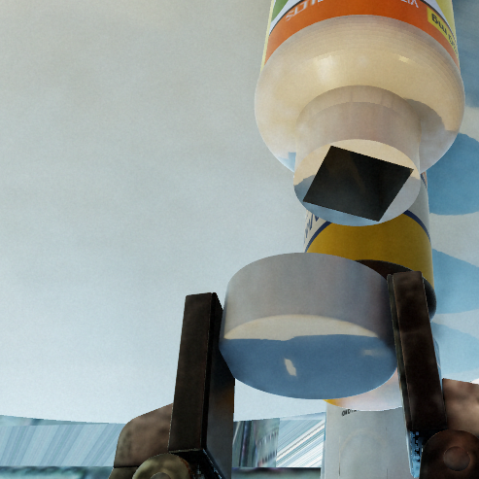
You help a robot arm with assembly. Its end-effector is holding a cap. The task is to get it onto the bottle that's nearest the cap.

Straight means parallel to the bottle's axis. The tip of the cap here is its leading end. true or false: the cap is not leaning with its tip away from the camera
true
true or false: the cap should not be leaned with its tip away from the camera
false
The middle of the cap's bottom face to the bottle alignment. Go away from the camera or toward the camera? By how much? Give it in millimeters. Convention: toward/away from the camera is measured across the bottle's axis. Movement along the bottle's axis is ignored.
toward, 9.1 mm
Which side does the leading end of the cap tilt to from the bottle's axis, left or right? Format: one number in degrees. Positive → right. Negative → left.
0
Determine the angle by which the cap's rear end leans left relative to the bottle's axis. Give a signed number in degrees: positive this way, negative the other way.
0
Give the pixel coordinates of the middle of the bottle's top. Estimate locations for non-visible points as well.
(356, 186)
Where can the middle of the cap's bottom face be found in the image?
(310, 302)
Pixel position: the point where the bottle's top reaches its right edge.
(420, 188)
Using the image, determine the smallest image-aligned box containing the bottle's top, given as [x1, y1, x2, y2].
[293, 140, 420, 226]
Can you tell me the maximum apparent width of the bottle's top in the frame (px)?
127 px
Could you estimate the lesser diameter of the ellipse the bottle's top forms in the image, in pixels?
86 px
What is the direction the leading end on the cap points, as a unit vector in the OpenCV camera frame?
[0.07, -0.80, 0.59]
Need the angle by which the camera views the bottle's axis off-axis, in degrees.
47°
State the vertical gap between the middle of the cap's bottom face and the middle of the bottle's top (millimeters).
28.7 mm
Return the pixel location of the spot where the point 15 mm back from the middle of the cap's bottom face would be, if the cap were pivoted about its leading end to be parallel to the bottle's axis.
(306, 359)
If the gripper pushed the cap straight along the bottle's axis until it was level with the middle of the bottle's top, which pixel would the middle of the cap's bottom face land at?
(316, 208)
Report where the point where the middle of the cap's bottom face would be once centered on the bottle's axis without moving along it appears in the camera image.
(354, 281)
